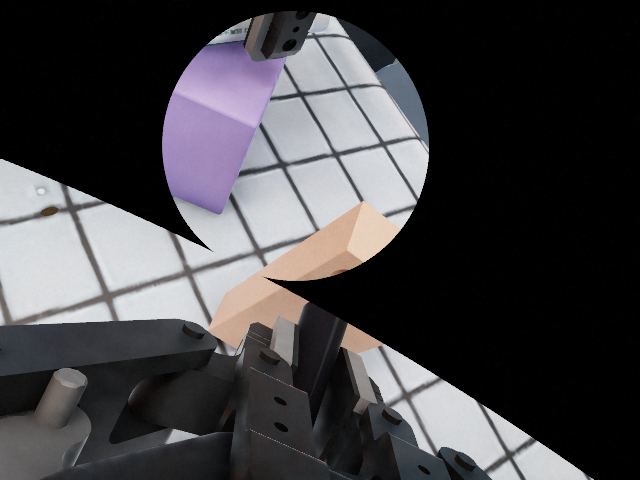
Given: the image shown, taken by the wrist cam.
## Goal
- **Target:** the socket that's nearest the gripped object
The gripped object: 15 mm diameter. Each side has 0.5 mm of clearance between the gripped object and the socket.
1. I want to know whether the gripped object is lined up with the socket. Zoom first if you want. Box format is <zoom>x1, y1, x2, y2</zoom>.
<zoom>220, 210, 440, 430</zoom>
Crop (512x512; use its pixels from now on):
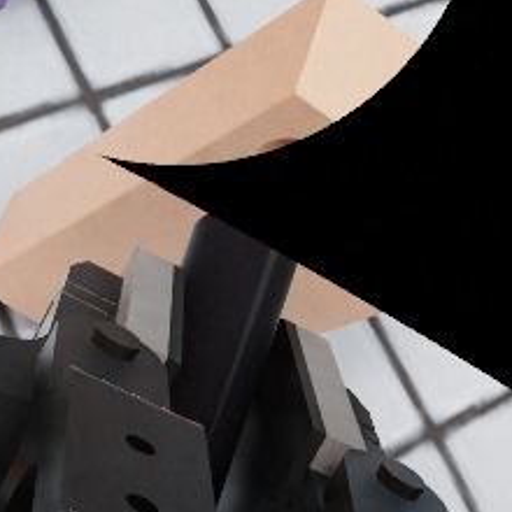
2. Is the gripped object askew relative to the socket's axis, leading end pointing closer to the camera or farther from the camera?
Farther
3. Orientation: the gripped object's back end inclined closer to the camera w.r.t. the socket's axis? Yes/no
Yes
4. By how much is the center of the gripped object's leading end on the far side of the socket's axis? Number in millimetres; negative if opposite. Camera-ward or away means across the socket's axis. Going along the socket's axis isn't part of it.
3.1
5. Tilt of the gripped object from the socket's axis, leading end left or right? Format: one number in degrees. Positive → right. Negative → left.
0
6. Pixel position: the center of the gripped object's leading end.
(245, 245)
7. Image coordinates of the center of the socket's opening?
(309, 174)
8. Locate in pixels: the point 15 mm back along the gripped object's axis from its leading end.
(214, 336)
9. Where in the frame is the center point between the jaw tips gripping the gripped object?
(195, 375)
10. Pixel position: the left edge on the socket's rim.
(253, 156)
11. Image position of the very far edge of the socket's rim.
(298, 203)
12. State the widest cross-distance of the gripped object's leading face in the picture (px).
111
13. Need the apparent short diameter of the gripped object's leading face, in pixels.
64
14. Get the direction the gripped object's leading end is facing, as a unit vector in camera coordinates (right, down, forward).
[0.27, -0.69, 0.67]
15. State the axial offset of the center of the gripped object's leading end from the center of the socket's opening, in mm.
12.0
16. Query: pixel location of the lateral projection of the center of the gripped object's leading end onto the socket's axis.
(286, 246)
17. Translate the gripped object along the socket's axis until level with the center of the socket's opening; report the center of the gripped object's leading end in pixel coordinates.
(269, 174)
